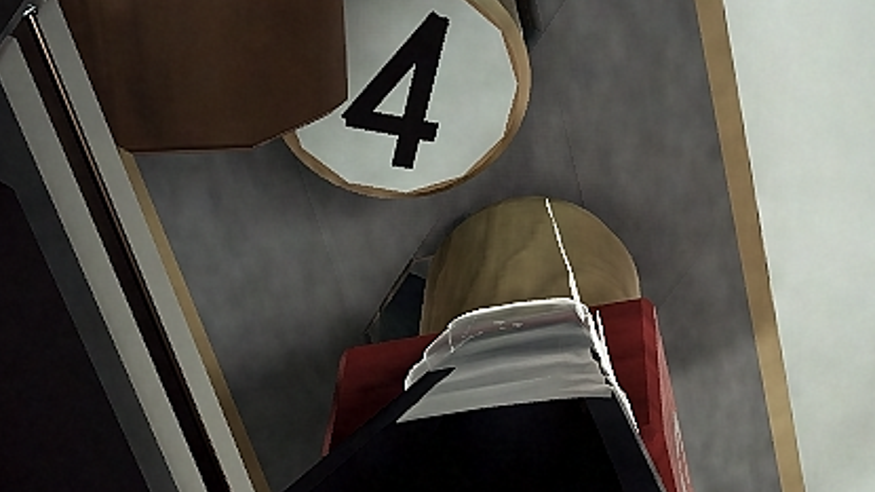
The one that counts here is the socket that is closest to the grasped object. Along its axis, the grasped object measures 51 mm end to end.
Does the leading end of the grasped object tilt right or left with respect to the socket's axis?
right
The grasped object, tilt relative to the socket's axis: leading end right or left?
right
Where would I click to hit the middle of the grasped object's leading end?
(533, 275)
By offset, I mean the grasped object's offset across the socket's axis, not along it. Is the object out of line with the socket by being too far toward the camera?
Yes
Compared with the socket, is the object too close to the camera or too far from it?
Too close
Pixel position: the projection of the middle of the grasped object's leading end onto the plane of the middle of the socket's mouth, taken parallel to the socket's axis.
(531, 264)
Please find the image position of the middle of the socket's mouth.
(490, 348)
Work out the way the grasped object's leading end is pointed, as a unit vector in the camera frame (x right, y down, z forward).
[-0.01, -0.54, 0.84]
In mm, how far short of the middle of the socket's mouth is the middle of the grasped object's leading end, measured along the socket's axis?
2.3 mm
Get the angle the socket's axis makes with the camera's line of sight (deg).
35
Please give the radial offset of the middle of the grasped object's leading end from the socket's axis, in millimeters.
12.4
